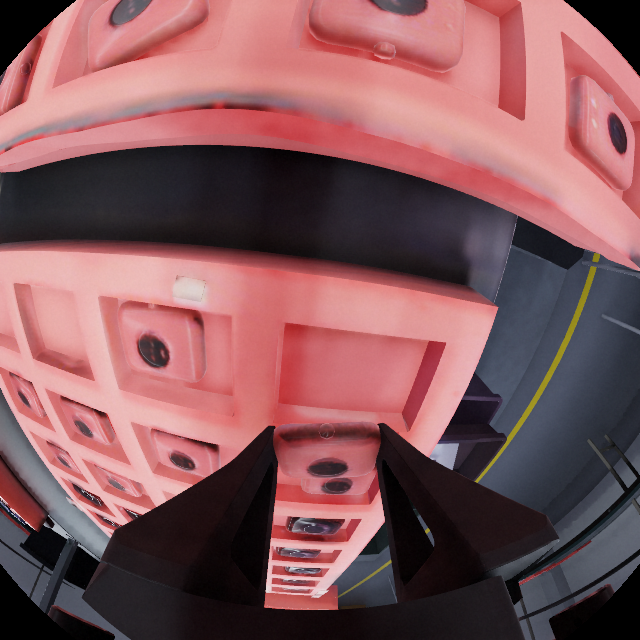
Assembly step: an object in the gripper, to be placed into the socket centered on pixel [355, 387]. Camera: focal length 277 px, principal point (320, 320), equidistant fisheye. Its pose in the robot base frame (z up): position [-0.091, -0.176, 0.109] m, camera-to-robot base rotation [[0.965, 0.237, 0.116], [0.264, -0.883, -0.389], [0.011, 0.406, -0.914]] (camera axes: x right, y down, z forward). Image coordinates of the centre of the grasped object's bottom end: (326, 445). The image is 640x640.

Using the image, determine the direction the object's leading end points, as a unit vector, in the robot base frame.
[-0.04, 0.15, -0.99]
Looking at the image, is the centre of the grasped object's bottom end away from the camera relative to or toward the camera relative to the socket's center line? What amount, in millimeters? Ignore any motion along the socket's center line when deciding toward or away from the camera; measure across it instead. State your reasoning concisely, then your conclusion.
Leading end at (326, 445), socket at (355, 387)
Gap along the axis ≈ 7.5 mm
Pushed straight in, it lands at (326, 432)
Its miss has a component of 41.2 px away from the camera
Scale that way ≈ 1.76 px/mm
Offset = 41.2 / 1.76 = 23.4 mm
So: 23.4 mm away
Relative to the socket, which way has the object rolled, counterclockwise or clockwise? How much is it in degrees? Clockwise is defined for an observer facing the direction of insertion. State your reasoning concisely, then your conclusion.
Across its leading end, its midline runs from (277, 445) to (376, 442)
Matched to the socket, that would run from (276, 440) to (374, 446)
So it's rolled about 10° counterclockwise
So: 10 deg counterclockwise
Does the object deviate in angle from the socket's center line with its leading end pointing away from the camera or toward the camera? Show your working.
If it were straight, the object would be seen about 50° from end-on
It's seen about 59° from end-on
Its tail end leans 59 - 50 = 9° away from the camera, so its leading end points toward the camera
So: toward
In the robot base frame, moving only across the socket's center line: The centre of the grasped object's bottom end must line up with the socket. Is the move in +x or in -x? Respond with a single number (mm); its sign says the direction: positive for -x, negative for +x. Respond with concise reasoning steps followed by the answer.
Move right ≈ 13.6 mm, along [0.93, 0.37, 0.00]
Move away from the camera ≈ -23.4 mm, along [0.37, -0.93, 0.00]
x: 13.6 × 0.93 + -23.4 × 0.37 = 4.0 mm
So: -4.0
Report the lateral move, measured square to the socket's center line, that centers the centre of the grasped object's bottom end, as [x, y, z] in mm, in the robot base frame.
[3.9, 26.8, 0.0]
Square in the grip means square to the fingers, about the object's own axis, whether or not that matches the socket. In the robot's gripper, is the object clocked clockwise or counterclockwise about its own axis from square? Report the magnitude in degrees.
1 deg counterclockwise
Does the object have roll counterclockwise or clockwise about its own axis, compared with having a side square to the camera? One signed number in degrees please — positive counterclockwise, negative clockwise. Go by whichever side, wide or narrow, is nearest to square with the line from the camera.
0
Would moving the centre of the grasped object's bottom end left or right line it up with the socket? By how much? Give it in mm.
13.6 mm right
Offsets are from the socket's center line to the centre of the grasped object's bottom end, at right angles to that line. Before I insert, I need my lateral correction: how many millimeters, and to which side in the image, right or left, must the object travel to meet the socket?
13.6 mm, right
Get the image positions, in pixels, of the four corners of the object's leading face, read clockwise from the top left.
(270, 421), (381, 418), (371, 461), (282, 463)
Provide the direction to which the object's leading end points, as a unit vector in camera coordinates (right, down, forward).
[-0.01, -0.54, 0.84]
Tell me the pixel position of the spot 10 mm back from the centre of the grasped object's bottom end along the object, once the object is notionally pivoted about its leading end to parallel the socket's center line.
(327, 463)
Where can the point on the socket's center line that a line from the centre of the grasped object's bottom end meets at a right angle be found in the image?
(357, 400)
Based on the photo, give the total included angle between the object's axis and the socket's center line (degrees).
9
